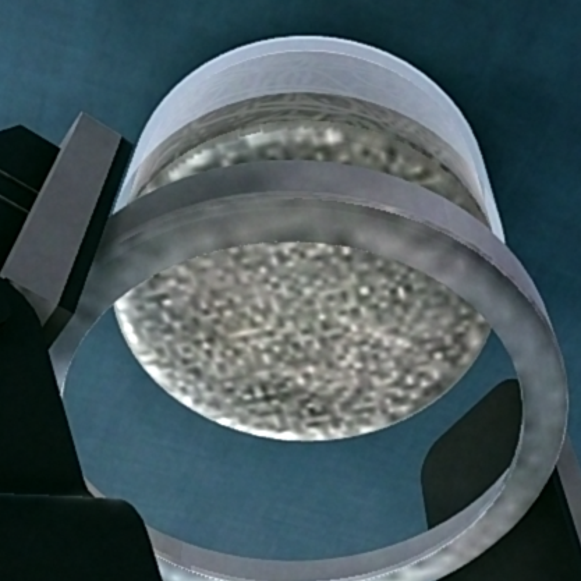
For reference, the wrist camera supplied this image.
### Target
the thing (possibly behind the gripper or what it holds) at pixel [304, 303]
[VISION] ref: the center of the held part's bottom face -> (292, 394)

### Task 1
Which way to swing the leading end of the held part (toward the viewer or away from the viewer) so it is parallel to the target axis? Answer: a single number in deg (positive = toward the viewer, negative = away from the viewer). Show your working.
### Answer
If it were straight, the held part would be seen about 41° from end-on
It's seen about 40° from end-on
Its tail end leans 41 - 40 = 1° toward the viewer, so its leading end points away from the viewer
So: 1

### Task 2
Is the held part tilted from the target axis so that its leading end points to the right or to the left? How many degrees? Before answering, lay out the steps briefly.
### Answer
Leading end at (292, 394)
10 mm back along its center line: (292, 452)
If it were straight, that would be at (290, 452)
The difference has a component of 2.1 px to the right
At about 8.95 px/mm, that's 2.1 / 8.95 = 0.2 mm
Its tail end leans asin(0.2 / 10) = 1° that way, so its leading end points to the left
So: Left, 1 degree

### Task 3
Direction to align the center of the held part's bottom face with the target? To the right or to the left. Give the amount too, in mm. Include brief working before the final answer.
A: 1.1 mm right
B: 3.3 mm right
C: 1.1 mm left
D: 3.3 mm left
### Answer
Leading end at (292, 394), target at (304, 303)
Gap along the axis ≈ 24.5 mm
Pushed straight on, it lands at (298, 280)
Its miss has a component of 7.5 px to the left
Scale that way ≈ 7.04 px/mm
Offset = 7.5 / 7.04 = 1.1 mm
So: A

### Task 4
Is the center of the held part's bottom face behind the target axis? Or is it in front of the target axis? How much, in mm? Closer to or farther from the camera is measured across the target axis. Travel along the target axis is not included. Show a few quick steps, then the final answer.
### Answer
Leading end at (292, 394), target at (304, 303)
Gap along the axis ≈ 24.5 mm
Pushed straight on, it lands at (298, 280)
Its miss has a component of 22.7 px toward the viewer
Scale that way ≈ 5.79 px/mm
Offset = 22.7 / 5.79 = 3.9 mm
So: In front, 3.9 mm
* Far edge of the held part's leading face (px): (287, 565)
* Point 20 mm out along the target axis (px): (301, 395)
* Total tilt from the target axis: 1 degree
